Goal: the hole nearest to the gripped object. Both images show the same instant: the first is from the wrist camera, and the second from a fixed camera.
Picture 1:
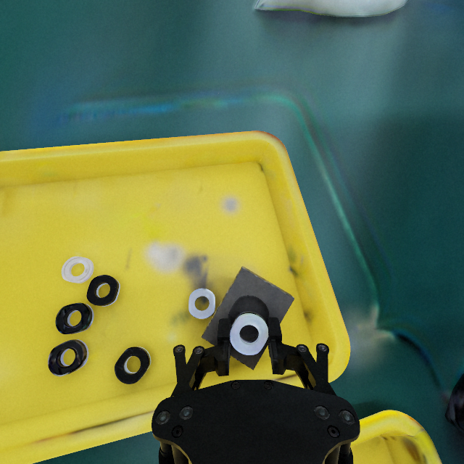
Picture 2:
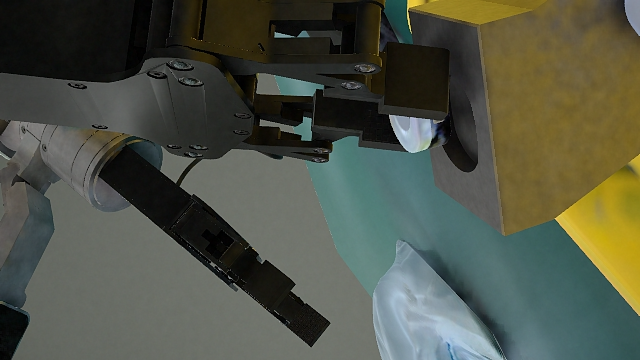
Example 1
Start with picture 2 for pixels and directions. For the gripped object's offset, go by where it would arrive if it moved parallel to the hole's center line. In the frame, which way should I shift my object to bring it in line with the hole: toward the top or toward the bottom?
bottom

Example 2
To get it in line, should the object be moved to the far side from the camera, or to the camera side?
To the camera side, 1.7 mm.
